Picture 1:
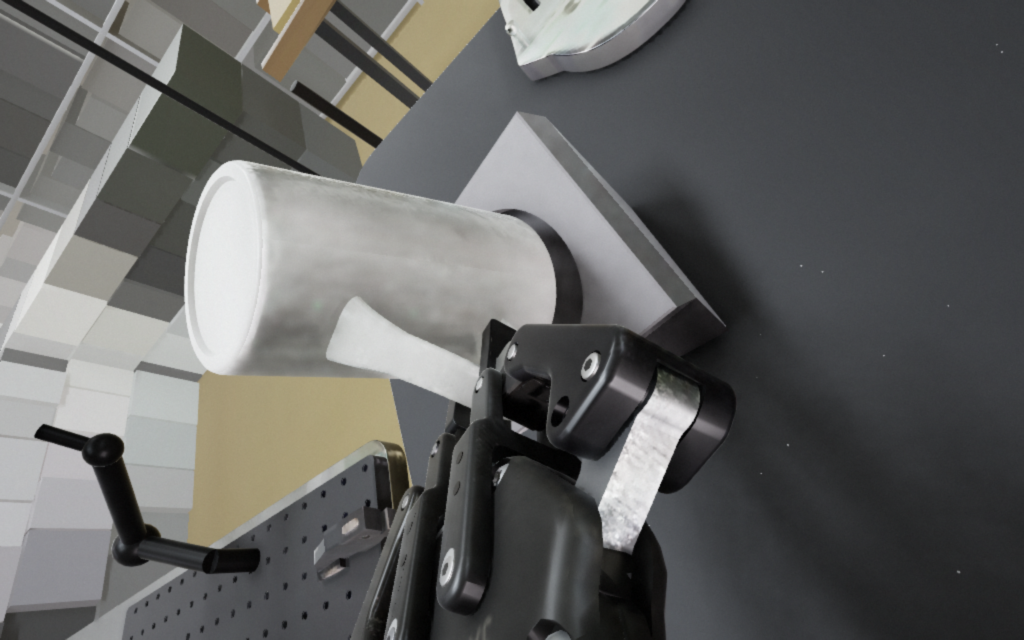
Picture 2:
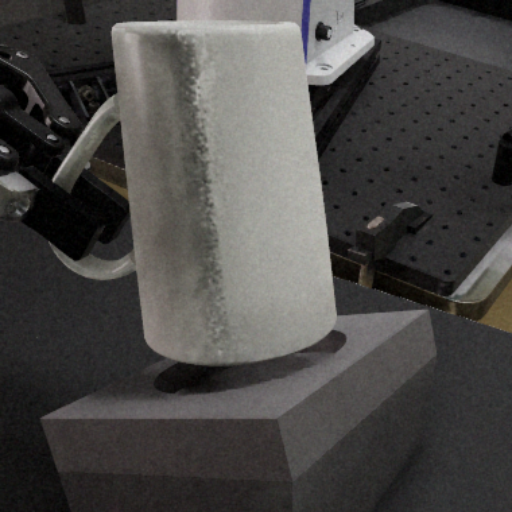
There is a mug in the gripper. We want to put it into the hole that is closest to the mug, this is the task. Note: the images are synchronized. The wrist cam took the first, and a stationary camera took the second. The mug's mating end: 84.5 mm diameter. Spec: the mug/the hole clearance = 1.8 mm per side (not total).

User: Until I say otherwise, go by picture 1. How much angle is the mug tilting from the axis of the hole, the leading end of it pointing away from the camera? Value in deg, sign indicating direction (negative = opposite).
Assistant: -1

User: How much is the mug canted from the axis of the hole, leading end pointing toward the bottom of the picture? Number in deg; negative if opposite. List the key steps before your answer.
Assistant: Leading end at (491, 297)
50 mm back along its center line: (410, 288)
If it were straight, that would be at (416, 316)
The difference has a component of 28.9 px toward the top of the picture
At about 2.31 px/mm, that's 28.9 / 2.31 = 12.5 mm
Its back end leans asin(12.5 / 50) = 14° that way, so its leading end points toward the bottom of the picture
Answer: 14
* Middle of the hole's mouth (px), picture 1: (510, 292)
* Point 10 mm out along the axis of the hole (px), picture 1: (498, 295)
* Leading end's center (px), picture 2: (243, 323)
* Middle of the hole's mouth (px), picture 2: (252, 357)
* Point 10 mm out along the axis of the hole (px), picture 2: (247, 337)
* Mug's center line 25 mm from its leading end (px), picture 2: (237, 272)
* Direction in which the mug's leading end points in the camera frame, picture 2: [0.00, 0.91, 0.42]
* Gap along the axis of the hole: 16.5 mm
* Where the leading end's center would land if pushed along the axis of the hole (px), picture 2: (252, 358)
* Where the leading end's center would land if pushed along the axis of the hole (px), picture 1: (511, 292)

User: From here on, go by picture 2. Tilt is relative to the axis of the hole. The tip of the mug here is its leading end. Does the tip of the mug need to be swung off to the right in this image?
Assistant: Yes.

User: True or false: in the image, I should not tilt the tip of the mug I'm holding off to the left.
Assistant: True
